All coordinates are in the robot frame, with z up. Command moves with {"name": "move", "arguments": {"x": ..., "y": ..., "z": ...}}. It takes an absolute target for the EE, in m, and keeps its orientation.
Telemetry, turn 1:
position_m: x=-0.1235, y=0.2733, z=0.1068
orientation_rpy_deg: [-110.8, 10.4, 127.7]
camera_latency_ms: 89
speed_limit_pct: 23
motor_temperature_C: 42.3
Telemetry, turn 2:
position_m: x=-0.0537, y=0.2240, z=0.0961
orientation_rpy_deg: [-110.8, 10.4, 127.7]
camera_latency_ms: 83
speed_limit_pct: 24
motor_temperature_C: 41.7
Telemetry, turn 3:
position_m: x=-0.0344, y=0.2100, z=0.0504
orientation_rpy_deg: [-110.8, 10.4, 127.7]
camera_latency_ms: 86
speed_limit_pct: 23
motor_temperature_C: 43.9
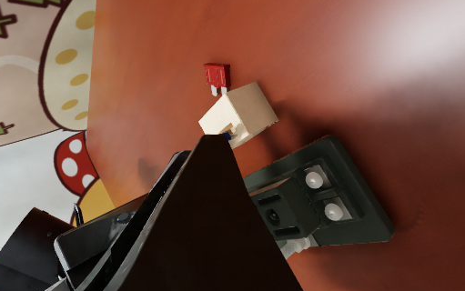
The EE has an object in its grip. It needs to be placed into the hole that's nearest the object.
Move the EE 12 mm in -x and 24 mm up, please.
{"name": "move", "arguments": {"x": -0.0464, "y": 0.2100, "z": 0.0744}}
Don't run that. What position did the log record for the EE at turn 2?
x=-0.0537, y=0.2240, z=0.0961
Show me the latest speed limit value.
23%
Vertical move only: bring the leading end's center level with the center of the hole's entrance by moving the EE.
{"name": "move", "arguments": {"x": -0.0344, "y": 0.2100, "z": 0.0482}}
